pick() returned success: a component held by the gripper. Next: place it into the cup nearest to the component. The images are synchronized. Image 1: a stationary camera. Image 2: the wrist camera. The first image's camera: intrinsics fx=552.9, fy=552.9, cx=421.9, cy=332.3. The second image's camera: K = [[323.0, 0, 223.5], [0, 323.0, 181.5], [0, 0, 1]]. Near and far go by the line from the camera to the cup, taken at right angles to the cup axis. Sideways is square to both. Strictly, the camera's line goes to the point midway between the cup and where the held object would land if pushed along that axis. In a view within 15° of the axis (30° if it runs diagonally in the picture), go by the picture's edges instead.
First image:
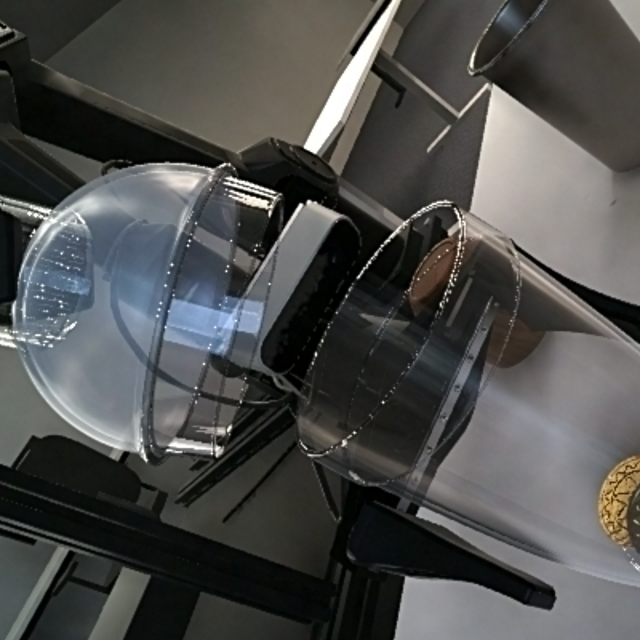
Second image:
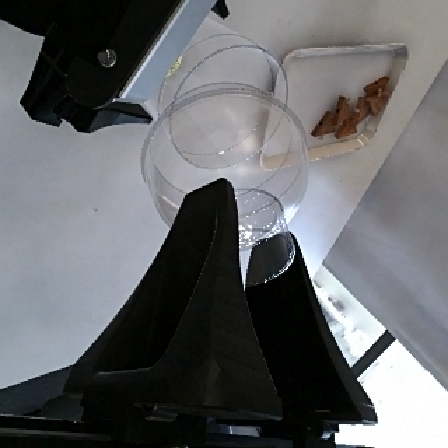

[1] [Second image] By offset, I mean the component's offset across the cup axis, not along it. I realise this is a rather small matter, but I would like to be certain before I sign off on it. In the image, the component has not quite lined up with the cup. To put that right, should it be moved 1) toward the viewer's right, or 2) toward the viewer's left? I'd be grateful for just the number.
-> 1
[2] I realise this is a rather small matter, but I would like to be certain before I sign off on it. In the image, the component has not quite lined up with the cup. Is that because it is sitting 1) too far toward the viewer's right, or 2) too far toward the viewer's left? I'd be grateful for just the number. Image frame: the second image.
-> 2
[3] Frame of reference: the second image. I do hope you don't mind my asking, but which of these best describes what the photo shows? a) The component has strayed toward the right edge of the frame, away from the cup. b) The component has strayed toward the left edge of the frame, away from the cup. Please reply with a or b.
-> b
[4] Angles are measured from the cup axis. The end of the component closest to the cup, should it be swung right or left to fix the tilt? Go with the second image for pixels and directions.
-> It should be swung left.
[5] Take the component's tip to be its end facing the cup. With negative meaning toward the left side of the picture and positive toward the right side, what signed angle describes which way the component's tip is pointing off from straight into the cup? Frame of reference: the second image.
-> +17°
